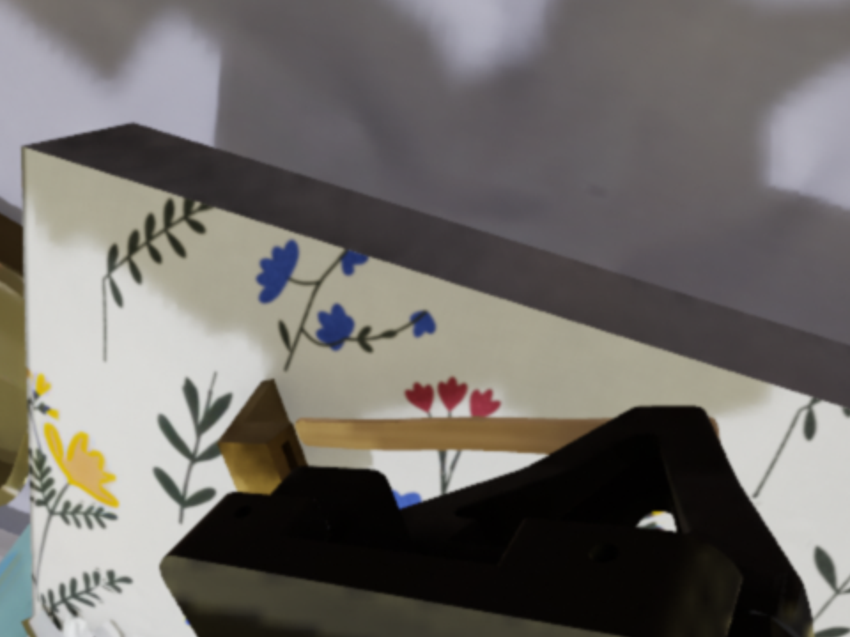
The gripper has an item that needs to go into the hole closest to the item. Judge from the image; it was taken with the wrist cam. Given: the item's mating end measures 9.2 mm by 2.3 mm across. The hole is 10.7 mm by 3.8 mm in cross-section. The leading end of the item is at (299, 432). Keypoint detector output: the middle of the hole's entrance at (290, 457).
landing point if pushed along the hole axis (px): (286, 432)
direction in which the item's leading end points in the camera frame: [-0.77, -0.02, 0.64]
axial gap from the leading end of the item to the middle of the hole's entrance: 5.1 mm
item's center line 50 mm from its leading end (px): (447, 433)

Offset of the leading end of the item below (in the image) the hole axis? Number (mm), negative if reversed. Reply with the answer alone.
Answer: -7.8

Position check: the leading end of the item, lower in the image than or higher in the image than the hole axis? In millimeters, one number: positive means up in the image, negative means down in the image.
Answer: 7.8
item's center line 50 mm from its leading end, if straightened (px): (446, 433)

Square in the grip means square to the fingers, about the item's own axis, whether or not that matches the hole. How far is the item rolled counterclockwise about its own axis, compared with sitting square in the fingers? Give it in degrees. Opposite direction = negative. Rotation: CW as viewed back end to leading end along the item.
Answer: 0

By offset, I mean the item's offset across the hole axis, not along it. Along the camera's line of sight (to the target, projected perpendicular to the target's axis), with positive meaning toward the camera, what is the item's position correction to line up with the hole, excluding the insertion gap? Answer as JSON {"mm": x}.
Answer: {"mm": -2.0}
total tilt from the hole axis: 1°
